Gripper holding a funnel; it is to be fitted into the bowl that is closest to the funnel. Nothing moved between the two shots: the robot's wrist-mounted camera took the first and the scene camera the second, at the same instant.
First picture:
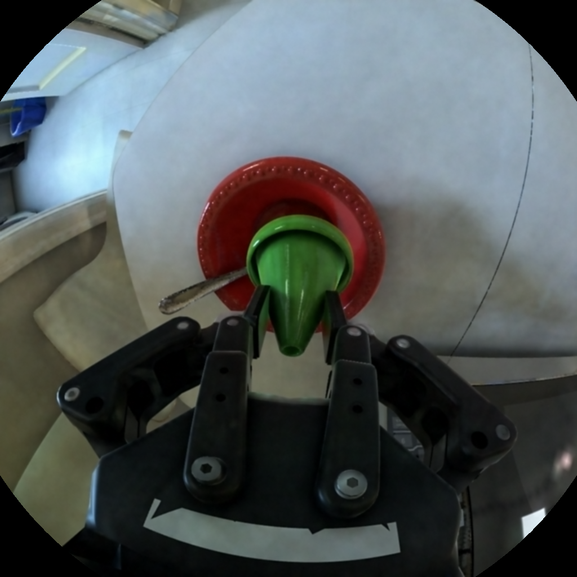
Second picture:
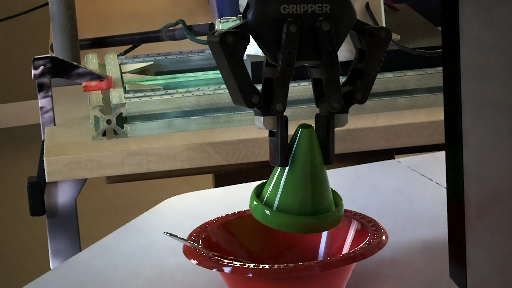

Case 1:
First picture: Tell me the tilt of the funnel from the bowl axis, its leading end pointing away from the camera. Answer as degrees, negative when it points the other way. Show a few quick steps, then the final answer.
Leading end at (300, 260)
50 mm back along its center line: (295, 319)
If it were straight, that would be at (286, 302)
The difference has a component of 14.1 px away from the camera
At about 1.56 px/mm, that's 14.1 / 1.56 = 9.0 mm
Its rear end leans asin(9.0 / 50) = 10° that way, so its leading end points towards the camera
So: -10
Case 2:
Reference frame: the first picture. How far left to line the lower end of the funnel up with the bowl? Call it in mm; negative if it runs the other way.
10.3
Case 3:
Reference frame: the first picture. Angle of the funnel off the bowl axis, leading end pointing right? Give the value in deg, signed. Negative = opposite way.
-9
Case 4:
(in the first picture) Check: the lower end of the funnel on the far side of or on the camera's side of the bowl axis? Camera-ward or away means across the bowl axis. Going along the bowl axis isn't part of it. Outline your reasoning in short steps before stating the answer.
The first picture: leading end at (300, 260), bowl at (283, 263)
The second picture: leading end at (295, 212), bowl at (284, 234)
Let g be the gap along the axis, d the offset away from the first picture's camera, and s the offset to the right in the first picture
s ≈ 10.3 mm
In the first picture it looks -6.4 mm out along the axis: 0.47 g + 0.88 d - 0.06 s = -6.4
In the second picture it looks 15.8 mm out along the axis: 0.95 g - 0.32 d + 0.02 s = 15.8
Solving: g = 12.0 mm, d = -13.0 mm
So: Camera's side
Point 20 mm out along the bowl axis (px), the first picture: (277, 276)
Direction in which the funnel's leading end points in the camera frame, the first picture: [0.09, -0.70, 0.71]
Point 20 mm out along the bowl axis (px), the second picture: (283, 208)
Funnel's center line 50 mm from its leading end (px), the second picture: (303, 151)
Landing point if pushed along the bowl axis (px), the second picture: (296, 227)
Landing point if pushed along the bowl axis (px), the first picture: (302, 253)
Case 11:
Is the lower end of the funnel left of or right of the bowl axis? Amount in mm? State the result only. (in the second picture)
Right, 9.2 mm
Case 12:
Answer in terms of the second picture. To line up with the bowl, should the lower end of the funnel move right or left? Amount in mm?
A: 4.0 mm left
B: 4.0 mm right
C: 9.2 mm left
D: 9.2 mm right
C
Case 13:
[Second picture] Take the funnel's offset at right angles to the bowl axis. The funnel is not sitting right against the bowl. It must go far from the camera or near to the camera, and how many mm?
Near to the camera, by 13.8 mm.
